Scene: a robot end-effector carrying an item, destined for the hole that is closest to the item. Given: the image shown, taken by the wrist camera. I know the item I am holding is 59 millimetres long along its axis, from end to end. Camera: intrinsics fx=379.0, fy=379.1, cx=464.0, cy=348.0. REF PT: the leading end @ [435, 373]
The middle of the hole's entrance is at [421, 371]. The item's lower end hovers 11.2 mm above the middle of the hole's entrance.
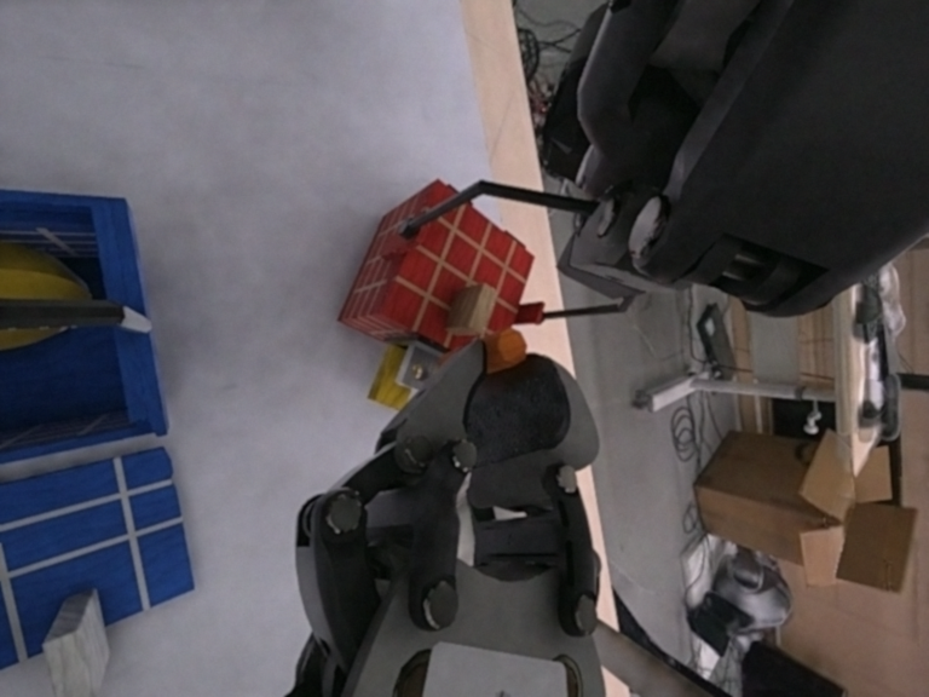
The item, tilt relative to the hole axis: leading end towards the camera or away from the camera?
away

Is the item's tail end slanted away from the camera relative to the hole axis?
no

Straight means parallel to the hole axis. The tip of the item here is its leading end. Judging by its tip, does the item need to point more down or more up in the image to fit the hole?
up

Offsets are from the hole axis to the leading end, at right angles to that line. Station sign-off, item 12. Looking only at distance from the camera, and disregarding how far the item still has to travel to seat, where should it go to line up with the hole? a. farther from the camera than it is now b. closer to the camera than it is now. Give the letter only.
b

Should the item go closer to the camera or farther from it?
Closer
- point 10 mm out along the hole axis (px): [431, 373]
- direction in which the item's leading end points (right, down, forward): [-0.52, 0.22, 0.83]
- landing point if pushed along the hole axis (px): [424, 371]
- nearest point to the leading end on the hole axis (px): [432, 373]
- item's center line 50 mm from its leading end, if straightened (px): [506, 381]
